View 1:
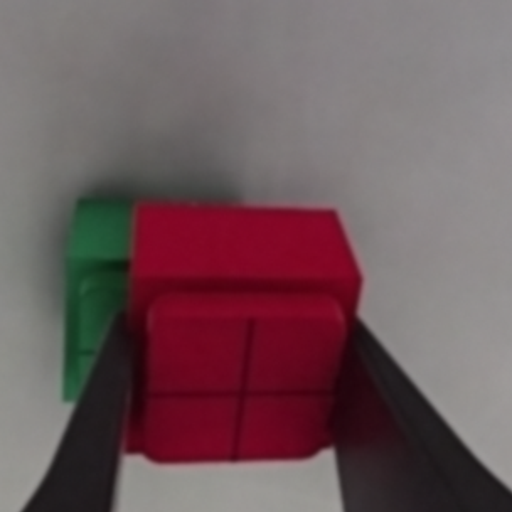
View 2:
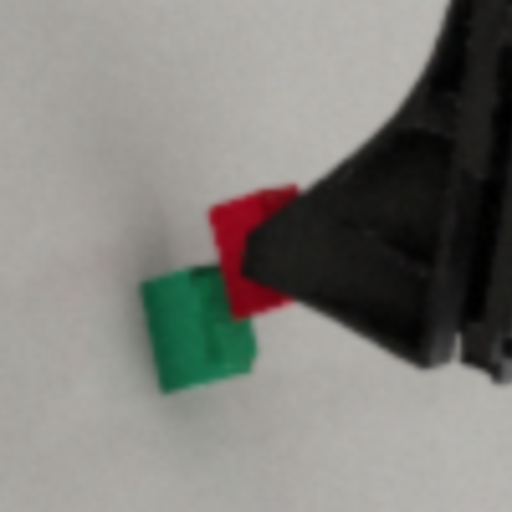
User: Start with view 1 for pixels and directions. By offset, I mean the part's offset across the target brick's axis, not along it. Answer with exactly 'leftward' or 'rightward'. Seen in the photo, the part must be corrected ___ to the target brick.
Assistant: leftward
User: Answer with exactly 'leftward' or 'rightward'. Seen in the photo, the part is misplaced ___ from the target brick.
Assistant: rightward
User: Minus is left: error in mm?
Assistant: 13 mm
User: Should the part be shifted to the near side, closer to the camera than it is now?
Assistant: No
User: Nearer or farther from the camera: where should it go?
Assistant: farther
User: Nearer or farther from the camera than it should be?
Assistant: nearer
